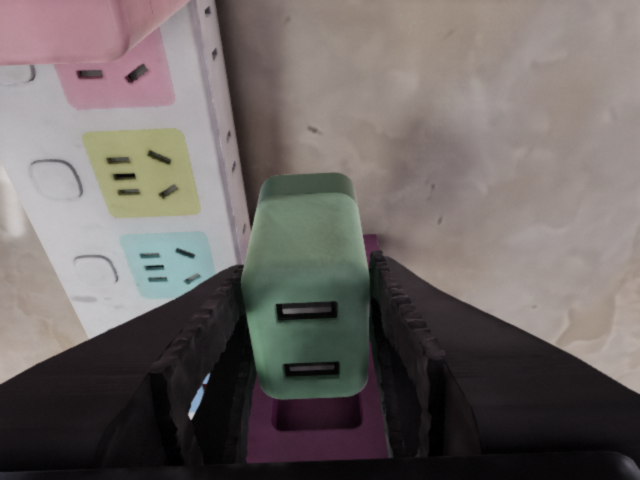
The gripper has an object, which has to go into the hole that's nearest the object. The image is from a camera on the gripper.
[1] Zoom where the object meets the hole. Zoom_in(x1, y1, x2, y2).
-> zoom_in(90, 120, 450, 480)
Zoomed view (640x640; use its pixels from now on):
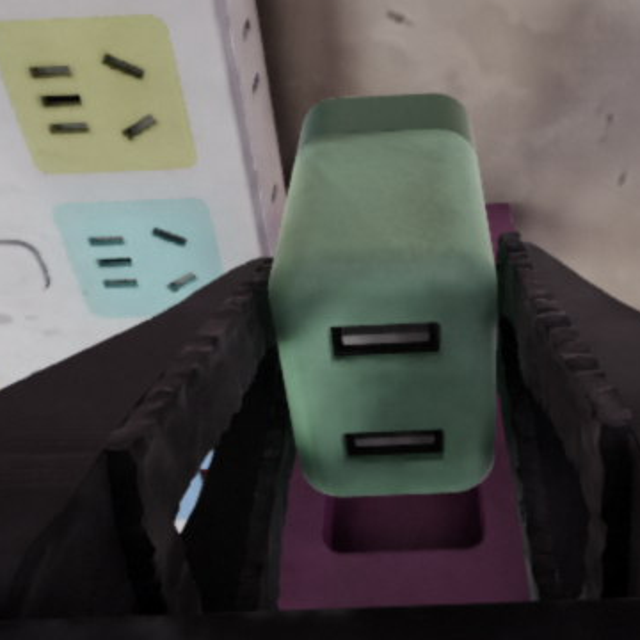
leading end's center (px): (399, 385)
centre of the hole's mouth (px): (403, 438)
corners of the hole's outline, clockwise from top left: (336, 352), (467, 346), (487, 547), (320, 553)
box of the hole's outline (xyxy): [320, 346, 487, 553]
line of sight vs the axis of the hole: 38°
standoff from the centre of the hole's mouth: 26.3 mm
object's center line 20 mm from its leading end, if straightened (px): (392, 293)
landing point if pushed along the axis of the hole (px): (406, 484)
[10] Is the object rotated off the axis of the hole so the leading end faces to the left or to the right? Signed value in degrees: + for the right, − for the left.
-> 0
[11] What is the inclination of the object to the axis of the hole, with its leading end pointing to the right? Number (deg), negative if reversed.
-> 0
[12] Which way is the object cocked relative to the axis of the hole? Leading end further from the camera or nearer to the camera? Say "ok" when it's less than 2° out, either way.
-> nearer
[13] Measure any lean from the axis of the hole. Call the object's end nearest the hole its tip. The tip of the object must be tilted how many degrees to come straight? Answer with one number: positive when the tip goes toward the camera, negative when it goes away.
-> -4°
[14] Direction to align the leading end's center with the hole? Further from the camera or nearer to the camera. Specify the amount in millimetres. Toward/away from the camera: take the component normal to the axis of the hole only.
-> 10.3 mm further
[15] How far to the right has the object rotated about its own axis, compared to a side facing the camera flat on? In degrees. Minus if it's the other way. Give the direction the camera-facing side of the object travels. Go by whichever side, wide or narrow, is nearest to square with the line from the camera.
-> -3
